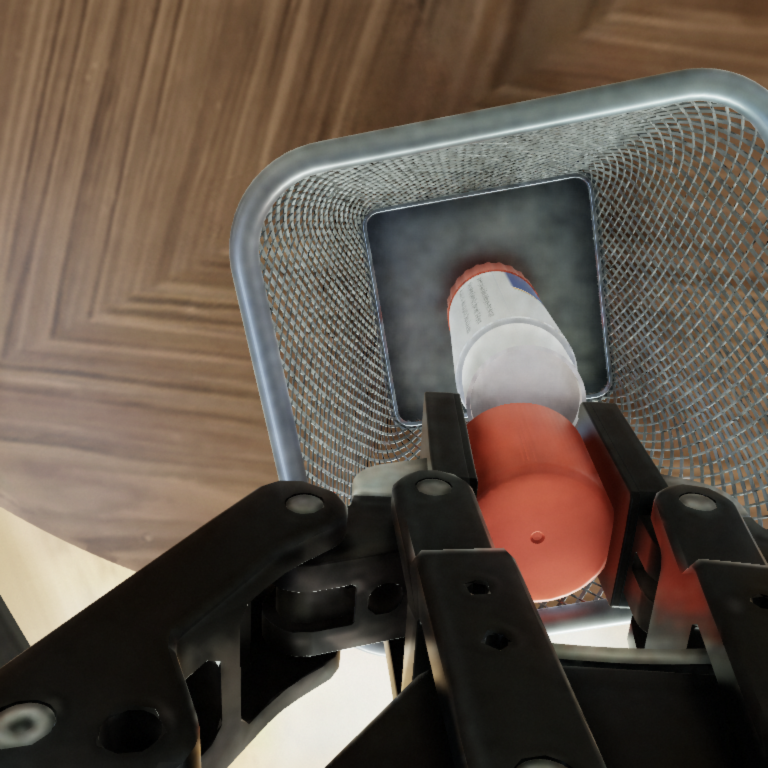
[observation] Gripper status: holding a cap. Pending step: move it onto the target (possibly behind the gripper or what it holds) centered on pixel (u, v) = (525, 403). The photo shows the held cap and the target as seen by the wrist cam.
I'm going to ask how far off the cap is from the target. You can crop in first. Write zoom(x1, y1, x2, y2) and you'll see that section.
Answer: zoom(370, 320, 700, 650)
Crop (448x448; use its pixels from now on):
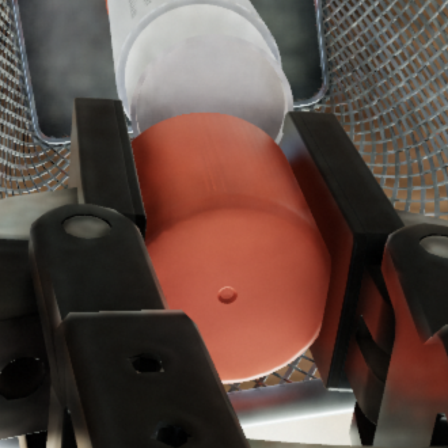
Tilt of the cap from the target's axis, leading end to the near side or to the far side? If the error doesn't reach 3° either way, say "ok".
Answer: Near side
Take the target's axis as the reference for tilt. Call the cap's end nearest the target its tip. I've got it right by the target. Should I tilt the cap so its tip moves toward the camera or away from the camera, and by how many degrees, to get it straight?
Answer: Tip away from the camera, 6°
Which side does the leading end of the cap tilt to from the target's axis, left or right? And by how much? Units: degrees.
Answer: 0°
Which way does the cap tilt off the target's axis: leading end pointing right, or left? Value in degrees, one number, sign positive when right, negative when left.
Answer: 0
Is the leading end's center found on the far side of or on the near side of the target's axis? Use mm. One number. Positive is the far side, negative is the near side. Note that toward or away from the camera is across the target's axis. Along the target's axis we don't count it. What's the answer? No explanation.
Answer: 10.3
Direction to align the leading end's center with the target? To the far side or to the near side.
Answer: Near side
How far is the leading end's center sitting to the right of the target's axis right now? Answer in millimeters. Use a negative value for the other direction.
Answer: -5.2
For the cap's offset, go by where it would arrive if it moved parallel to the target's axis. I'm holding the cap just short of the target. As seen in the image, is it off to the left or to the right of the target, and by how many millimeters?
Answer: To the left, 5.2 mm
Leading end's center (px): (199, 198)
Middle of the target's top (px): (211, 112)
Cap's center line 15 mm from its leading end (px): (214, 251)
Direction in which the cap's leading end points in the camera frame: [0.01, -0.37, 0.93]
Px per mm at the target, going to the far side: 6.7
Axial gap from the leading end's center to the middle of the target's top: 4.1 mm
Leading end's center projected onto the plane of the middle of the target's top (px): (196, 188)
